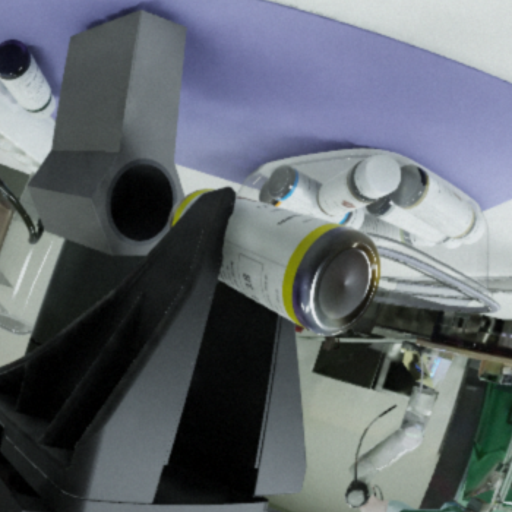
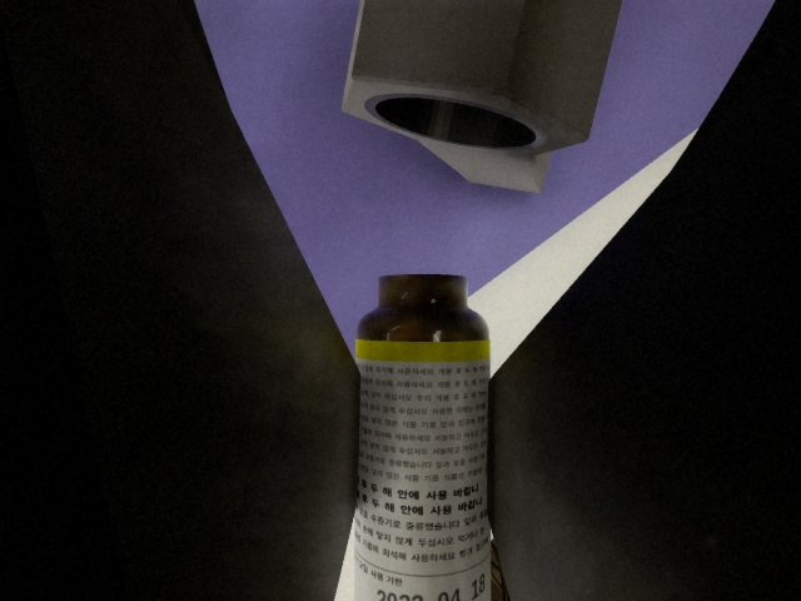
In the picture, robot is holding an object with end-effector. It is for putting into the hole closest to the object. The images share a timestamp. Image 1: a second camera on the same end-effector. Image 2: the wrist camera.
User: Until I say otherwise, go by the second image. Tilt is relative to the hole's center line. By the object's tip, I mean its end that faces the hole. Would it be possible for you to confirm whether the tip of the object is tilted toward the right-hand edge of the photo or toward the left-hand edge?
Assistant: It is tilted toward the left-hand edge.
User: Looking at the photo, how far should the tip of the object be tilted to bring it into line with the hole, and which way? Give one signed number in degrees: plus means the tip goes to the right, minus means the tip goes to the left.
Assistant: 12°
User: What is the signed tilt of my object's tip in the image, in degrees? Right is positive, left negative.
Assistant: -12°
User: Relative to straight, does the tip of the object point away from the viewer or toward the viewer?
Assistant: away
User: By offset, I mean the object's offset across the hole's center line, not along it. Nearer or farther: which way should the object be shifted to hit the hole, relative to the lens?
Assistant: Farther
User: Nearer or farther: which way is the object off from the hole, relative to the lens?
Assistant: Nearer
